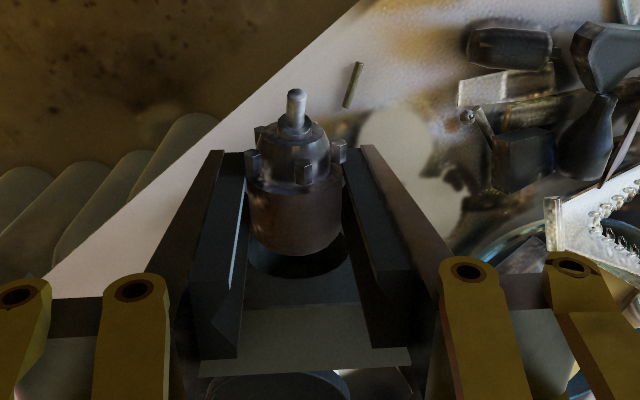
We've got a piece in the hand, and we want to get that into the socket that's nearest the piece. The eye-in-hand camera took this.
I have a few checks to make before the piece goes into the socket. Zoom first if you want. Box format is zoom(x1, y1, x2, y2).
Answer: zoom(160, 60, 450, 350)
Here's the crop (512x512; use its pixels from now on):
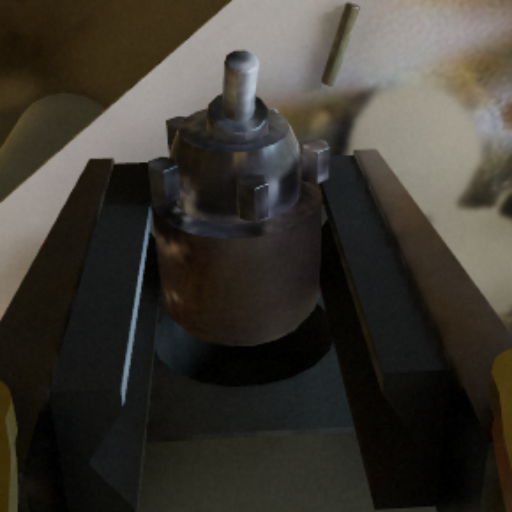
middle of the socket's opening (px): [244, 331]
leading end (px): [241, 300]
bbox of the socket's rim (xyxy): [153, 285, 335, 386]
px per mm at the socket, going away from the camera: 2.9
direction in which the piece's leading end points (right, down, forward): [0.01, 0.83, 0.55]
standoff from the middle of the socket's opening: 0.68 cm
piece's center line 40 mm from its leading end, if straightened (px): [231, 90]
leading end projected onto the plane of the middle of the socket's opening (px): [243, 331]
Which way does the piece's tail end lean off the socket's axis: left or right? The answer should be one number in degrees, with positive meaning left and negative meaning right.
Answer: 0
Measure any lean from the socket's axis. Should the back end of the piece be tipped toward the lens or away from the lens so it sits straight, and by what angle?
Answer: Away from the lens, 6°
